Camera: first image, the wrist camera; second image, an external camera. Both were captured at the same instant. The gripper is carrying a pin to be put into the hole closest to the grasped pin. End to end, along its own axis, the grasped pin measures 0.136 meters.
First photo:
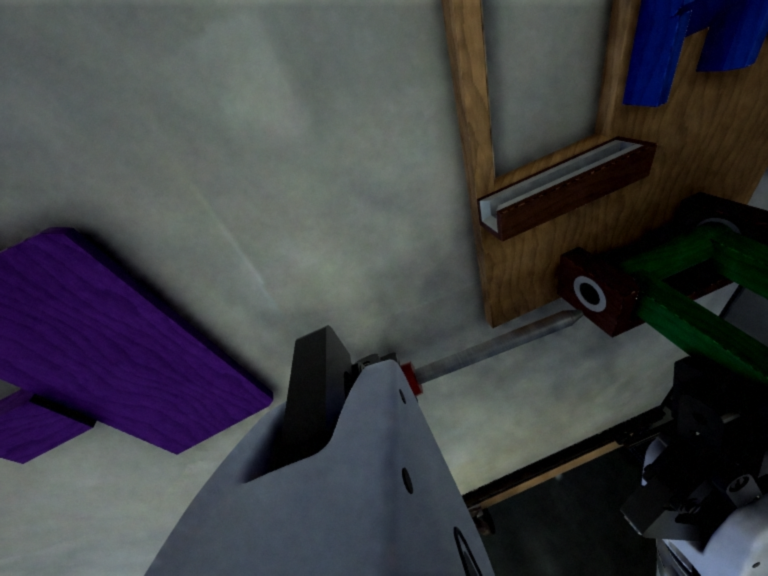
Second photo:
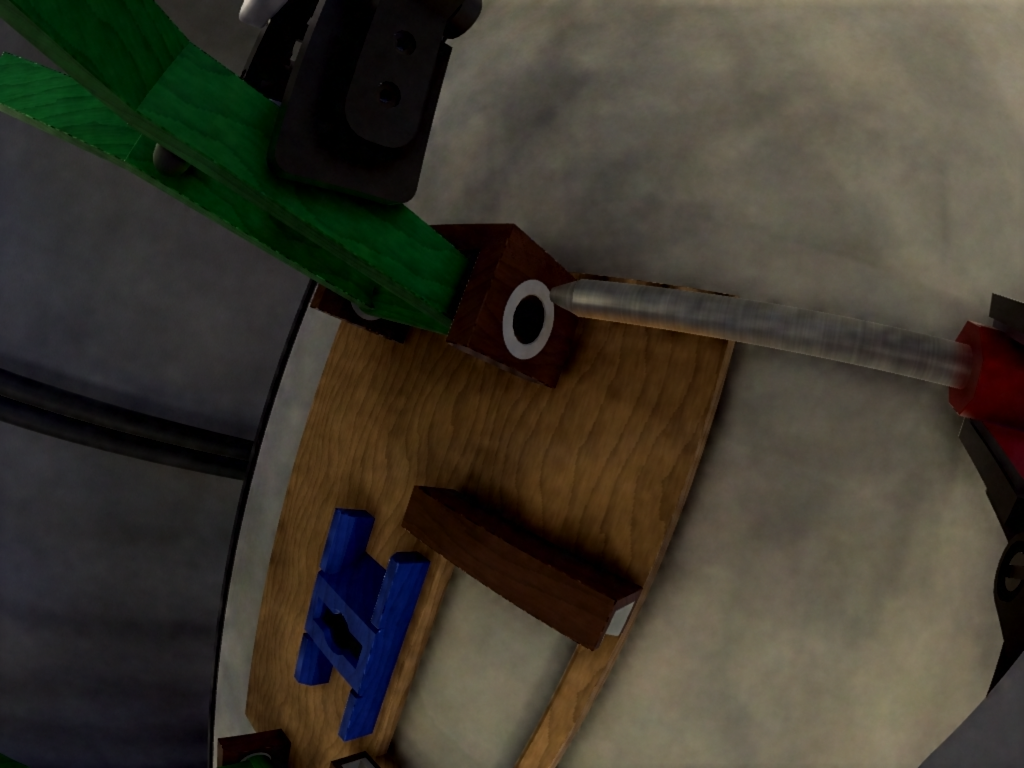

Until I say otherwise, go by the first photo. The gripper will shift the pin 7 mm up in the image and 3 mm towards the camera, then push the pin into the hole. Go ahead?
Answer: No. Tilt the pin's rear end 3° down in the image and 6° towards the camera, pivoting on its leading end. Then make that move, and slide it straight in.

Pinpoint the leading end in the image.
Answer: [581, 312]

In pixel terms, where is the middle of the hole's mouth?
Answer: [589, 293]

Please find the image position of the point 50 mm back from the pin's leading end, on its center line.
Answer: [493, 347]

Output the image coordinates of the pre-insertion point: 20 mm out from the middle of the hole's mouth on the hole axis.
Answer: [555, 308]

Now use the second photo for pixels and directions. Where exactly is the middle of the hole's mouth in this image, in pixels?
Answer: [529, 319]

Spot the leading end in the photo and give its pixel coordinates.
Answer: [552, 294]

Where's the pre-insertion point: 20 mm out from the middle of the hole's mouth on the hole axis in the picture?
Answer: [595, 332]

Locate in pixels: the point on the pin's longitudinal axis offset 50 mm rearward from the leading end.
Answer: [762, 323]

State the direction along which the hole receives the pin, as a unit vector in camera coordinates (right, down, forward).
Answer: [-0.75, -0.23, 0.61]

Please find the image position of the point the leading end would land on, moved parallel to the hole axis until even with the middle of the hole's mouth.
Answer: [527, 291]

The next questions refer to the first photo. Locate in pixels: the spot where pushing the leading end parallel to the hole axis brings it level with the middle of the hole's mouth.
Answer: [594, 306]
